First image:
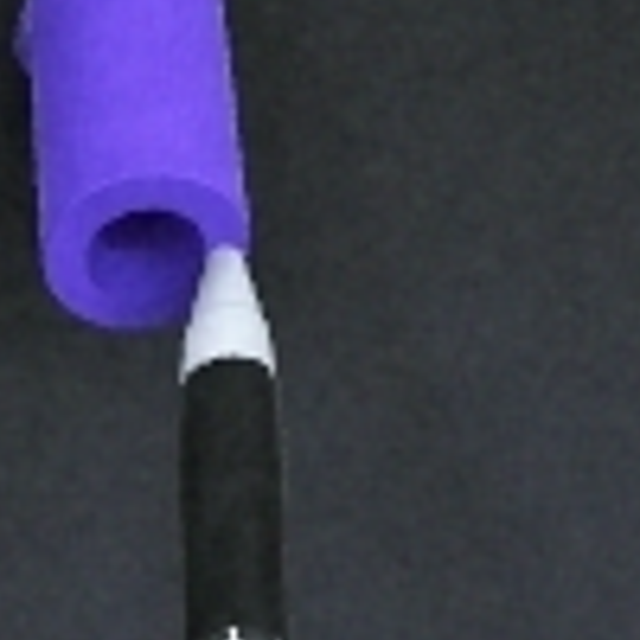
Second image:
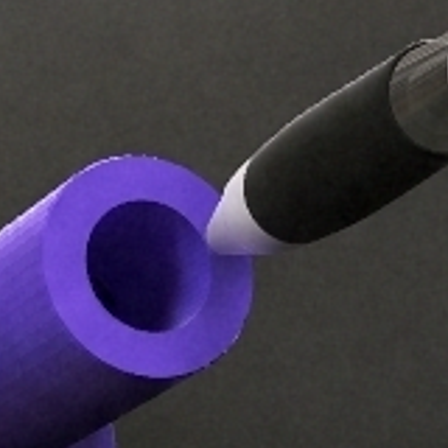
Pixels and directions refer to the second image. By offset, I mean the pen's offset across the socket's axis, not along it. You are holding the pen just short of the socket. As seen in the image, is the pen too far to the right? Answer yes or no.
Yes
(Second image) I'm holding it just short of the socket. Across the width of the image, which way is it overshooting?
To the right.
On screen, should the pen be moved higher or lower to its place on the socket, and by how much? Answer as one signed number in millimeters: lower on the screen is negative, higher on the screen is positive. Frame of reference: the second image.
-4.0 mm
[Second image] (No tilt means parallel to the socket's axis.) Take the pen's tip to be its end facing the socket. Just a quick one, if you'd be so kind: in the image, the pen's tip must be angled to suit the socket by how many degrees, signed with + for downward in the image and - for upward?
+2°
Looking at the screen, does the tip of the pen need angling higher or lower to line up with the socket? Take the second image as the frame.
Lower
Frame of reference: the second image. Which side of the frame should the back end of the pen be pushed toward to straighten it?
Right
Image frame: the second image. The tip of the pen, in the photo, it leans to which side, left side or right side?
right
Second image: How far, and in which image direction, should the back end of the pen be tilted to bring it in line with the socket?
3° to the right
